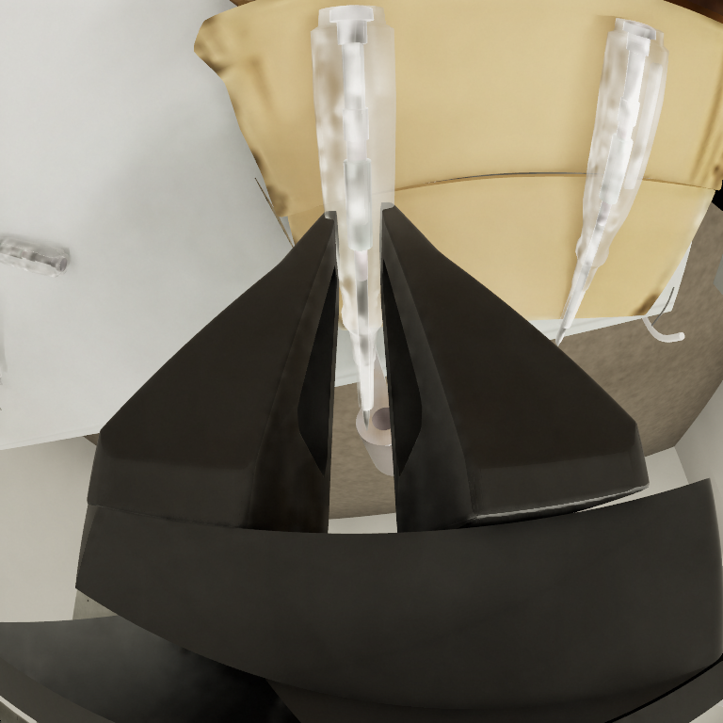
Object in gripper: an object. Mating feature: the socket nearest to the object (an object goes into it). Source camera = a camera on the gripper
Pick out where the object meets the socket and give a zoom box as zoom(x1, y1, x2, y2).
zoom(330, 400, 430, 500)
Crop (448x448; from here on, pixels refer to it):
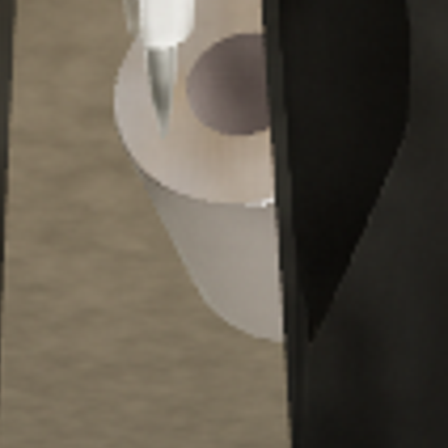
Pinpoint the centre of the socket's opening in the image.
[245, 83]
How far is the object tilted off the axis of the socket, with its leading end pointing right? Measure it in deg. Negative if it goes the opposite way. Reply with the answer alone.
-12
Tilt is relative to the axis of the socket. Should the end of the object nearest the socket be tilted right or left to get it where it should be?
right
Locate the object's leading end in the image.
[163, 119]
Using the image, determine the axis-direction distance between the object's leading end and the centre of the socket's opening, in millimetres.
4.5 mm
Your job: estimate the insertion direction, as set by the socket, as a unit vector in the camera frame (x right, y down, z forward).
[0.24, 0.64, 0.73]
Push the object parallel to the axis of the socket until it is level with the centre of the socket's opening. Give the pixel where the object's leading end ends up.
[173, 142]
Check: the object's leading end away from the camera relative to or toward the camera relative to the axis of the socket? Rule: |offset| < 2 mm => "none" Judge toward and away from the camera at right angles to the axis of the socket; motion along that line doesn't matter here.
Toward
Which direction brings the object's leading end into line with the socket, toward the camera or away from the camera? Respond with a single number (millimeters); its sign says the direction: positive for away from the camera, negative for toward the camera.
3.2
